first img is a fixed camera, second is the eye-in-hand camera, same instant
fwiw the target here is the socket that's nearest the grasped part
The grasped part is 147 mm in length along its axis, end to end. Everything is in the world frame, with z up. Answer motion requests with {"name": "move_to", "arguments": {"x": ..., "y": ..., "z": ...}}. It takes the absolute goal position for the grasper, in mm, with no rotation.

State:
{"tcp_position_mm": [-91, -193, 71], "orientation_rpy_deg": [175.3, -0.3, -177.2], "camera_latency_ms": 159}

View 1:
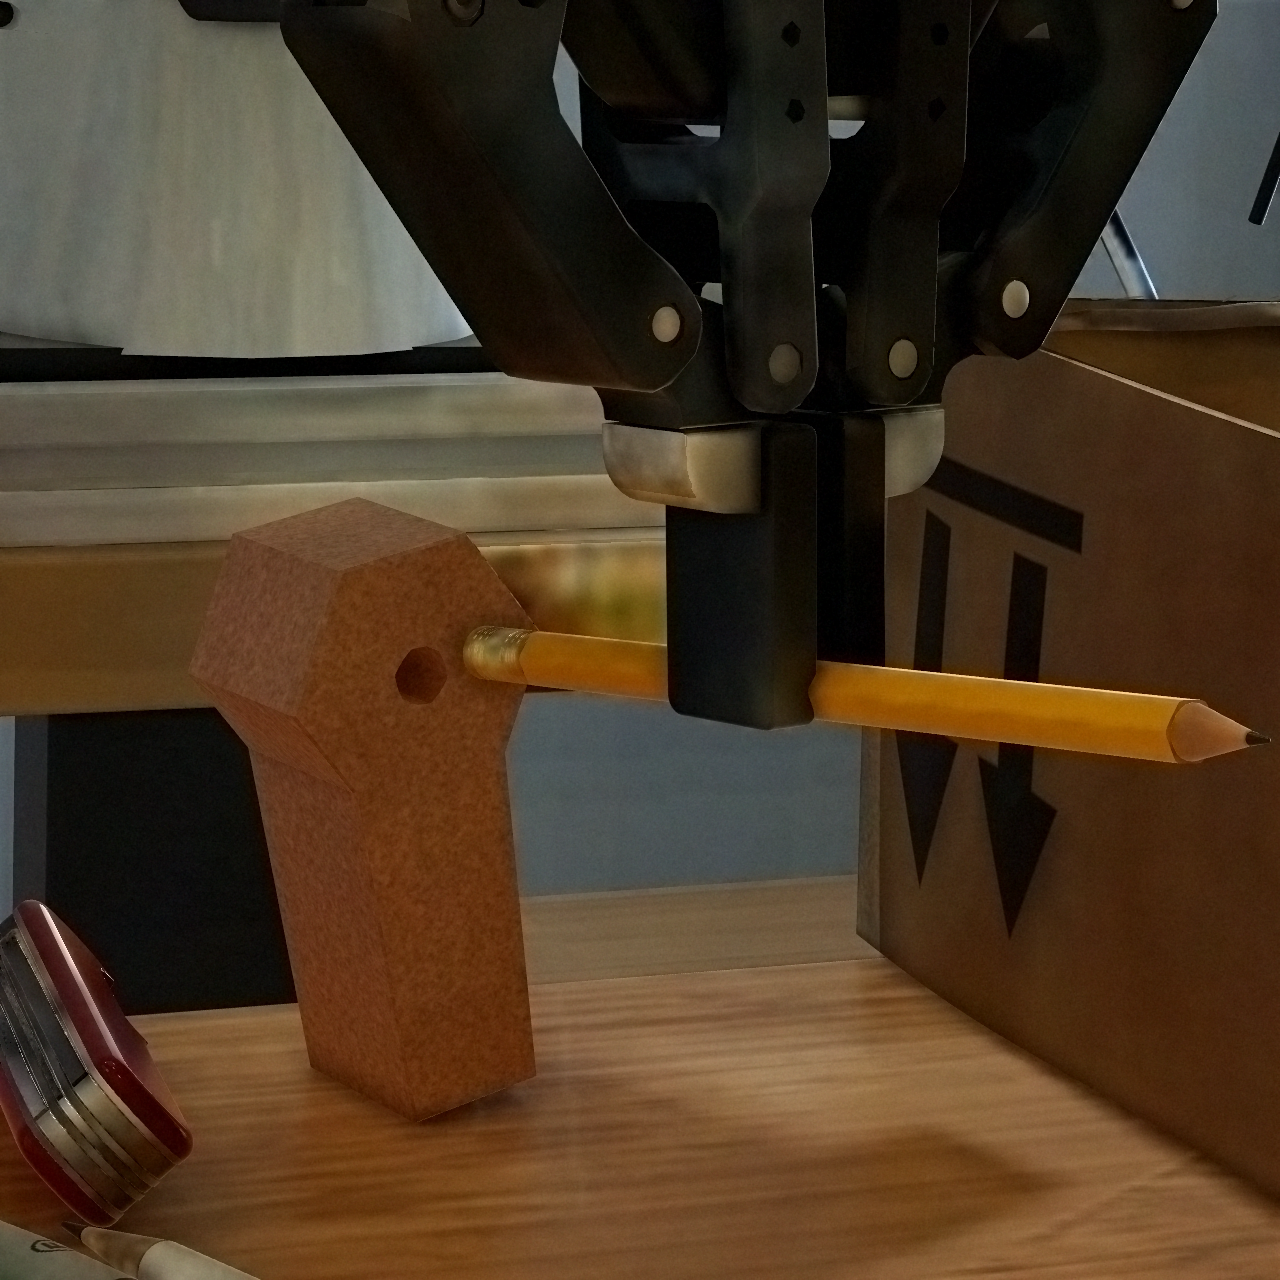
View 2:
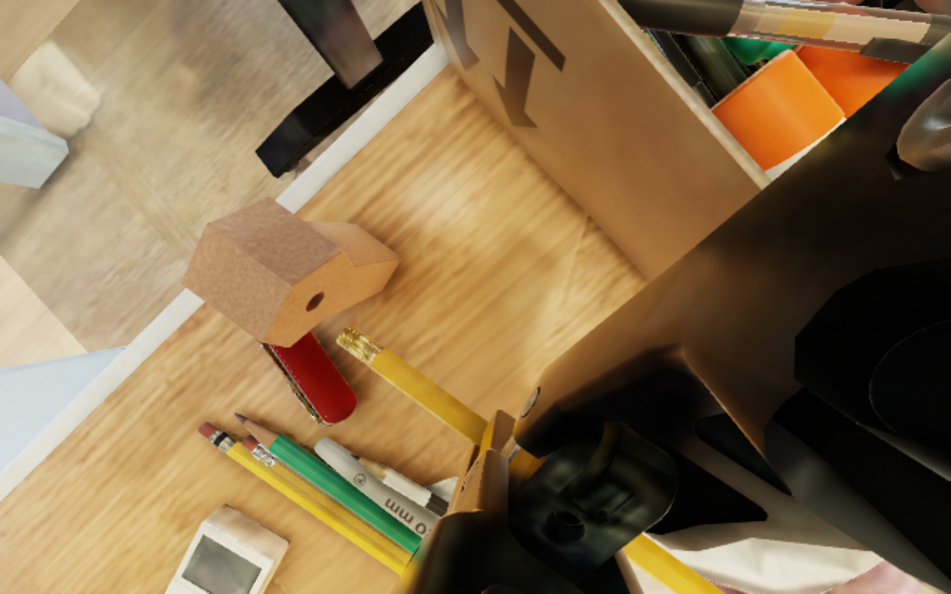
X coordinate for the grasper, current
-91 mm

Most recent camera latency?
159 ms
